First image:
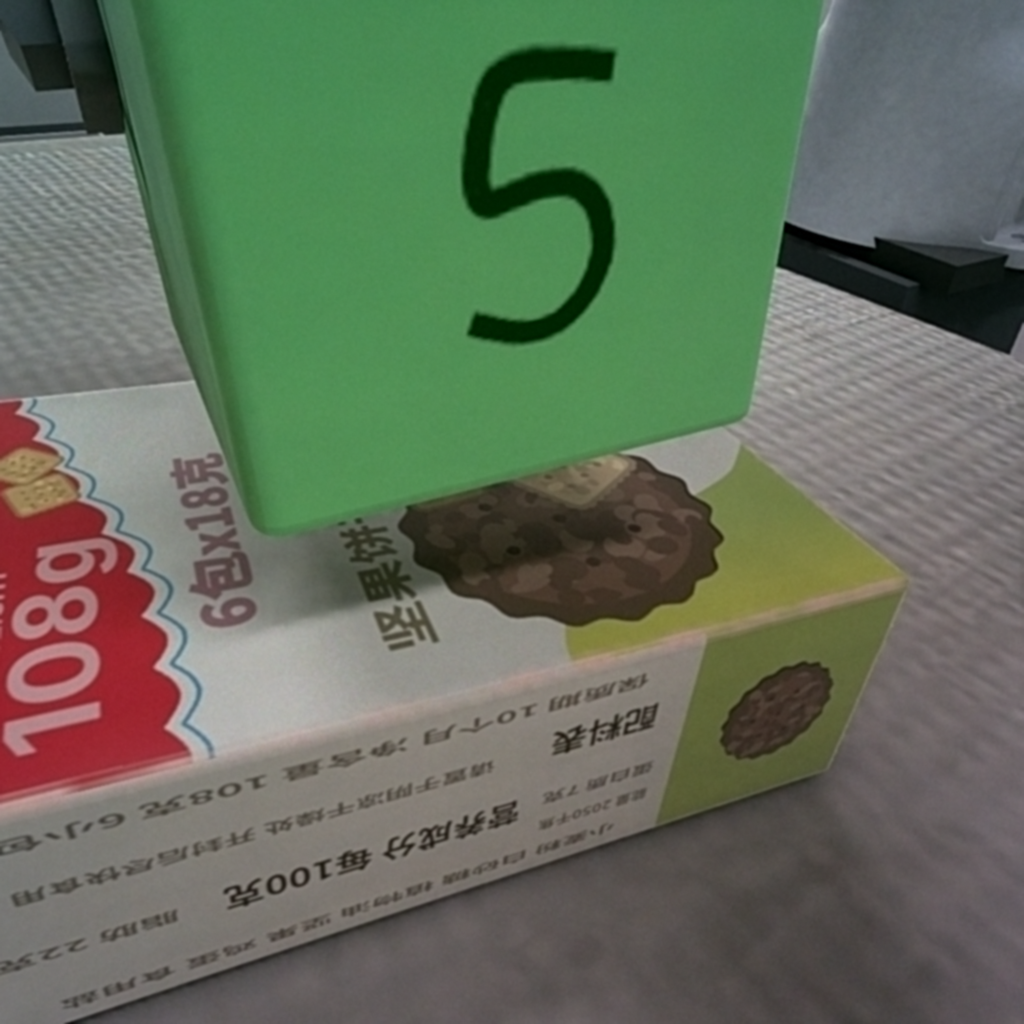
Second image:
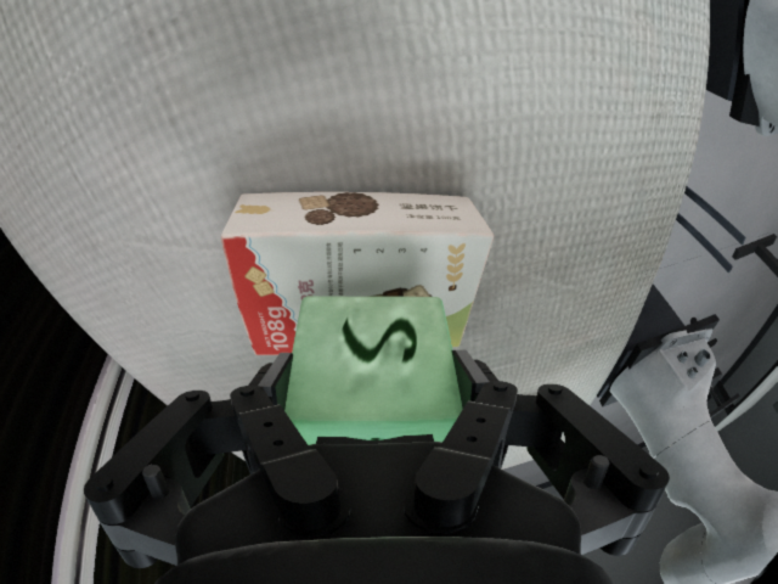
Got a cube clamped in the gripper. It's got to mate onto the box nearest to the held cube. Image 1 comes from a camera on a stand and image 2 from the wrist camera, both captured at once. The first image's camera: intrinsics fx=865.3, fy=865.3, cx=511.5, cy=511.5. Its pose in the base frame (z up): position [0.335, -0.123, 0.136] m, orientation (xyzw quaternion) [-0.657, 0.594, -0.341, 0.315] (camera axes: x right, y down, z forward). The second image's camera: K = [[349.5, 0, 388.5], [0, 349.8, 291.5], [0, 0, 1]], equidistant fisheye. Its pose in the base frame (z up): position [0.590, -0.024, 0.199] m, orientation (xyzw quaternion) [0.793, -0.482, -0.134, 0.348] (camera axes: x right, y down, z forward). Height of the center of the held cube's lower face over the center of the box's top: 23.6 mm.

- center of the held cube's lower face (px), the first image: (436, 372)
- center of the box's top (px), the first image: (391, 484)
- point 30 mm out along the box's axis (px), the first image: (390, 325)
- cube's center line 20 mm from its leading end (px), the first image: (429, 248)
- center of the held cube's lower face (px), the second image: (373, 339)
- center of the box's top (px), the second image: (359, 303)
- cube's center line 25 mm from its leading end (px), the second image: (373, 375)
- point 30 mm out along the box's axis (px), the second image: (363, 342)
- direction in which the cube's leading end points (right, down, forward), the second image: [-0.04, -0.68, 0.74]
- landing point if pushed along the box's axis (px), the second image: (369, 309)
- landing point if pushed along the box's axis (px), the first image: (433, 495)

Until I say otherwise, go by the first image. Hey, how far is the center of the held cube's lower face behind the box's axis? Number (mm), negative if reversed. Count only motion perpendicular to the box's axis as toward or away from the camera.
-3.1

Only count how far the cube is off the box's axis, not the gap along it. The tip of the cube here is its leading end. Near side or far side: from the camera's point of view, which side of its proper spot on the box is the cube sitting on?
Near side

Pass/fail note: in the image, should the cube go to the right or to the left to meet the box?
To the left

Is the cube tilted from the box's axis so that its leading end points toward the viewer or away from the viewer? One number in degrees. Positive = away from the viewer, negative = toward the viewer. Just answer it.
+1

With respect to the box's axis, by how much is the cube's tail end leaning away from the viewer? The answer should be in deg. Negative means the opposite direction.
-1

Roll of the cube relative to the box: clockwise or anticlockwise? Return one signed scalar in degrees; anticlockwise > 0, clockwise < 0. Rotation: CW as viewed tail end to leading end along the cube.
+2

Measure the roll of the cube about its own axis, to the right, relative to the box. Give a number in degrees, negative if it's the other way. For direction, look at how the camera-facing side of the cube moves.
+2

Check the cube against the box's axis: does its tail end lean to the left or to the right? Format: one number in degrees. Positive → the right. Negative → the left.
-5

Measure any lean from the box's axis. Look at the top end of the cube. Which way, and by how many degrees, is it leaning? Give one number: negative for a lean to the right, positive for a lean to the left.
+5°

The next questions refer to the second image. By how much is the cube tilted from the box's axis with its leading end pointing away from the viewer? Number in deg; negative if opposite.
+1

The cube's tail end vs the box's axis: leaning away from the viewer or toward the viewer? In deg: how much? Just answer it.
toward, 1 degree

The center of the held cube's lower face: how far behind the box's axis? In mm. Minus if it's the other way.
+5.7
